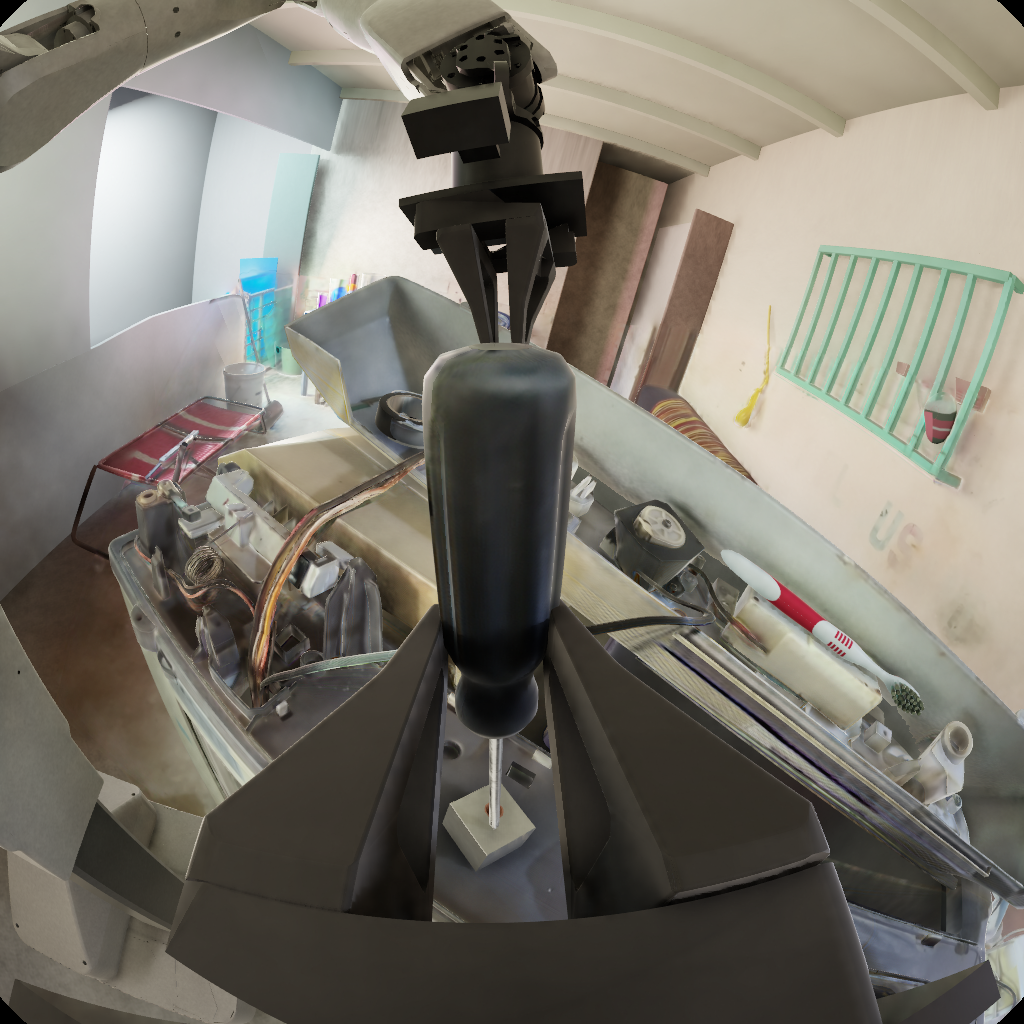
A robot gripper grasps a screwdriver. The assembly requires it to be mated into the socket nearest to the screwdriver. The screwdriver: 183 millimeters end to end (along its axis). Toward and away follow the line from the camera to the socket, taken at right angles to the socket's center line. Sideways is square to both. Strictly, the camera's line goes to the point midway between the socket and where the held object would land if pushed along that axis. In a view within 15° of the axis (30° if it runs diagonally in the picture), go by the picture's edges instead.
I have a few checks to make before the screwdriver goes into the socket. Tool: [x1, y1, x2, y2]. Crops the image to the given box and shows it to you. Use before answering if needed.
[460, 780, 560, 880]
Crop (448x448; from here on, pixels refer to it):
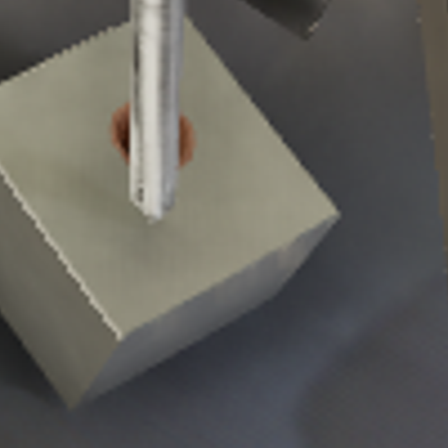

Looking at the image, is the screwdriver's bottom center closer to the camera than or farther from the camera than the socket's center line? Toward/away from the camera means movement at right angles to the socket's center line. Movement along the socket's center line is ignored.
Closer

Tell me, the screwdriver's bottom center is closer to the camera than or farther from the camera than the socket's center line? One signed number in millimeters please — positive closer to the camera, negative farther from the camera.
8.2

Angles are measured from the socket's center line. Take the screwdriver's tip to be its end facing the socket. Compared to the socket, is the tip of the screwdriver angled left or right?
Right.

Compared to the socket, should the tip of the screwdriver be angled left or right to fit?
Left.

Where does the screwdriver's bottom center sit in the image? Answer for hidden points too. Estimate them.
(153, 218)

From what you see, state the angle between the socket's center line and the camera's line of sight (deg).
26

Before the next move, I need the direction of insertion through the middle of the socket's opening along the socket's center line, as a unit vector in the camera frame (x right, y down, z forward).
[-0.24, 0.83, 0.50]

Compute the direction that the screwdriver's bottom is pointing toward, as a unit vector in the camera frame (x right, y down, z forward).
[-0.02, 0.86, 0.50]

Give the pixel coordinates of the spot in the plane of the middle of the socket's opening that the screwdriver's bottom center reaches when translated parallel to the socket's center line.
(151, 220)

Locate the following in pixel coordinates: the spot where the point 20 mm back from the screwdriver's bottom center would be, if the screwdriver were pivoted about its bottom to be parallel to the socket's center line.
(202, 138)

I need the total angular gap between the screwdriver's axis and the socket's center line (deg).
12
